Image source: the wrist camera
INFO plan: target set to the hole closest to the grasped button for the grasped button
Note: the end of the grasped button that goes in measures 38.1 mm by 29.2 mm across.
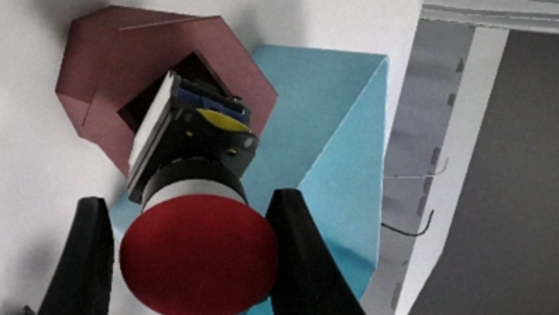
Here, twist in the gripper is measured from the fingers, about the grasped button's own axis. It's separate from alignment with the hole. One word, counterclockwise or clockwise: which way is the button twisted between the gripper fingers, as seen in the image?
clockwise
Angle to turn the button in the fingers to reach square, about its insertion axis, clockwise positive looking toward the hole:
-29°
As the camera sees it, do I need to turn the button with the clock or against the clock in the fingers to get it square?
against
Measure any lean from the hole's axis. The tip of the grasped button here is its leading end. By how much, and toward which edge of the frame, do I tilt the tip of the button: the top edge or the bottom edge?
16° toward the bottom edge
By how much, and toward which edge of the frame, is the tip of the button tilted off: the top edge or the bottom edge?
16° toward the top edge
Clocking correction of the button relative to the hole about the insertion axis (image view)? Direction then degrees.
CW 27 deg
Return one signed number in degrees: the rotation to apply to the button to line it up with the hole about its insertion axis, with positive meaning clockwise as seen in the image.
27
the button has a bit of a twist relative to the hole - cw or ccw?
ccw
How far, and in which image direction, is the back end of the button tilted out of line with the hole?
4° to the left
